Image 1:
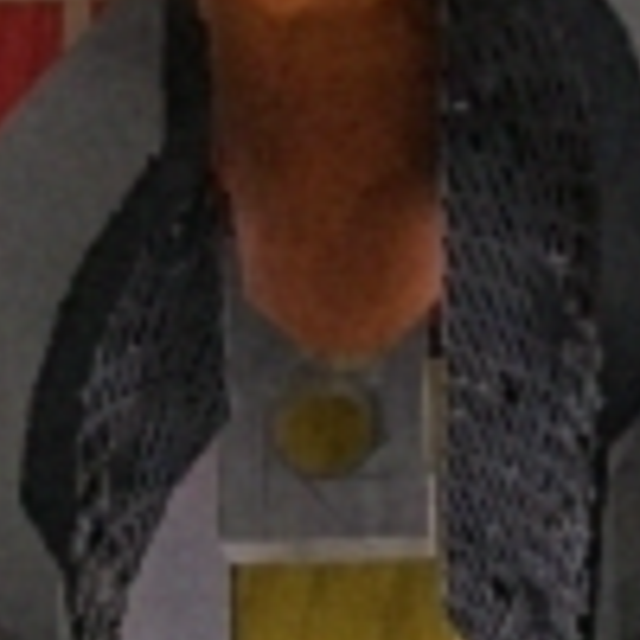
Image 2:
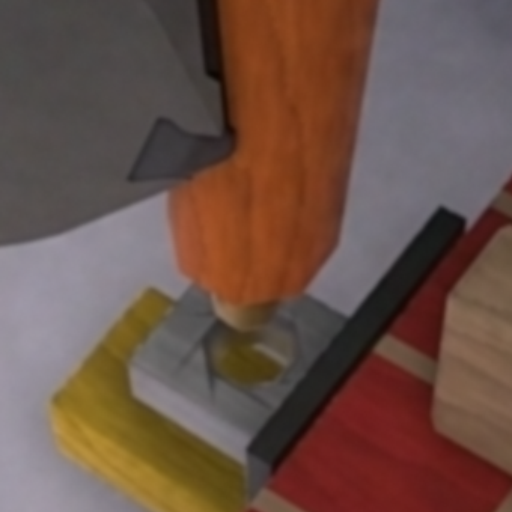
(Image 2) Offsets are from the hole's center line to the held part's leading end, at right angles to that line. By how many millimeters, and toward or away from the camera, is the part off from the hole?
3.6 mm toward the camera.
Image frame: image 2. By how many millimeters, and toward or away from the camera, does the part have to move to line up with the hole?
3.6 mm away from the camera.
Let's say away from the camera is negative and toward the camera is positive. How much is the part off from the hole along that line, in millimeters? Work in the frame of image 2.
+3.6 mm
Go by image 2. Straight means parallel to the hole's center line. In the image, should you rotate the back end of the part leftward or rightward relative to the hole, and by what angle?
Leftward, 3°
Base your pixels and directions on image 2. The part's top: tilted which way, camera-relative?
Toward the camera.
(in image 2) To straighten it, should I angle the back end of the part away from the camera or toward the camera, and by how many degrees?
Away from the camera, 6 degrees
